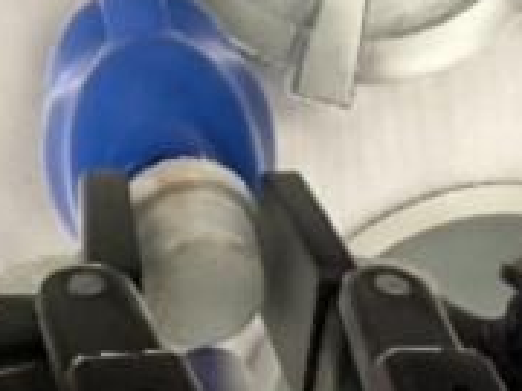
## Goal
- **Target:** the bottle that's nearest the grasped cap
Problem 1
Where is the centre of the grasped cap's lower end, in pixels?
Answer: (183,224)

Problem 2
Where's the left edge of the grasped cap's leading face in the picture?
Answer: (109,224)

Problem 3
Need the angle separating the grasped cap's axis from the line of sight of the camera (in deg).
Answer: 27°

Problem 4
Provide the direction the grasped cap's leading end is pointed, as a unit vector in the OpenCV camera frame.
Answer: [0.04, -0.45, 0.89]

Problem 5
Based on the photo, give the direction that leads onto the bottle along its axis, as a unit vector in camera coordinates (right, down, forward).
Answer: [0.11, -0.24, 0.97]

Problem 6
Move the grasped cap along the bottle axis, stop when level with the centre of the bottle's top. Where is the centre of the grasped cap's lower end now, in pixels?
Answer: (176,200)

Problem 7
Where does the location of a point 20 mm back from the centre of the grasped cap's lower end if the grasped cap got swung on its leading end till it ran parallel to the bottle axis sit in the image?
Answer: (193,255)

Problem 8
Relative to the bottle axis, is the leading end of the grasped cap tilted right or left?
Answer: Left

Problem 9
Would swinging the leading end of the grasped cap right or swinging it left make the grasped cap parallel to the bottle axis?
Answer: Right

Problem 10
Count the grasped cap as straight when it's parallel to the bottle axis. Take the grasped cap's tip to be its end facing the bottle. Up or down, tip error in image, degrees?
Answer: Up 13°

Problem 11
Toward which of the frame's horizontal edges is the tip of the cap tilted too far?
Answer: Toward the top edge
